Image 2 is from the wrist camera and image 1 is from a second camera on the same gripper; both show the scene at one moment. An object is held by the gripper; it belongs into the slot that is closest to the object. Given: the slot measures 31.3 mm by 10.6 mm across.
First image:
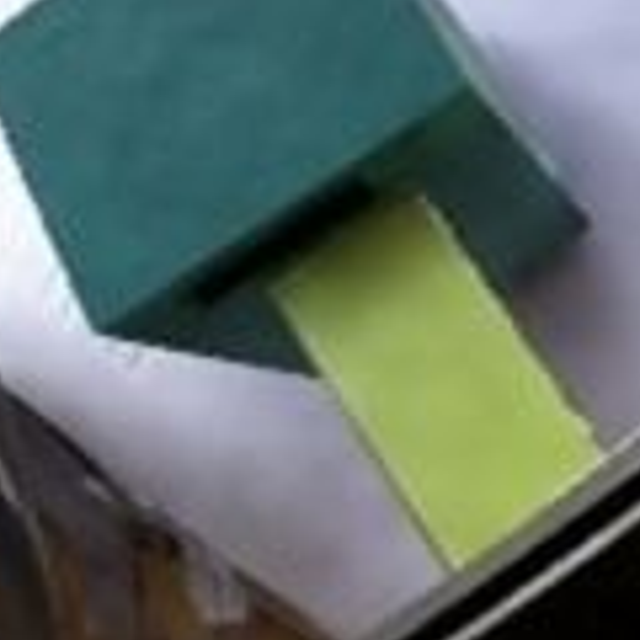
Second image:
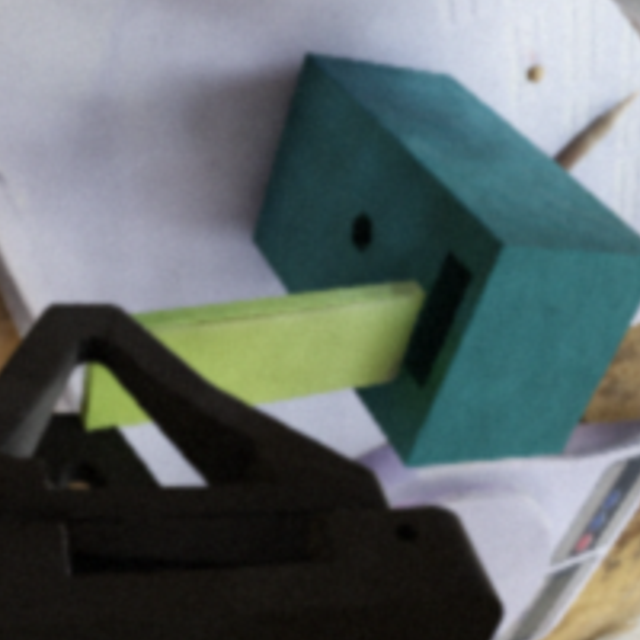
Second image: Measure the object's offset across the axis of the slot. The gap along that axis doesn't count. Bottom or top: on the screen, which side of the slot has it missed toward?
bottom
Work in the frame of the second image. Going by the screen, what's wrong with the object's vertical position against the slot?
It's low
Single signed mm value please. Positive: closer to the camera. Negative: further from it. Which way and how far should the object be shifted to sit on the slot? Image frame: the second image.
9.2
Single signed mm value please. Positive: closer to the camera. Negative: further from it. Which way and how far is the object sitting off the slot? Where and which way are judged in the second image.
-9.2
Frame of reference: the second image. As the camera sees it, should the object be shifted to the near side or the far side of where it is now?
the near side
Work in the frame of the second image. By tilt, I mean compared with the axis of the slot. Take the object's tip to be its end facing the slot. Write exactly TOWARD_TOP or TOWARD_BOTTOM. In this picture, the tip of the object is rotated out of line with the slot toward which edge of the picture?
TOWARD_TOP
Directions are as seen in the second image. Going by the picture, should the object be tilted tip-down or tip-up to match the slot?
tip-down
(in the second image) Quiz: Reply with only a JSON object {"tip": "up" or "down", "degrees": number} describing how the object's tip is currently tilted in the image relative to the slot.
{"tip": "up", "degrees": 6.8}
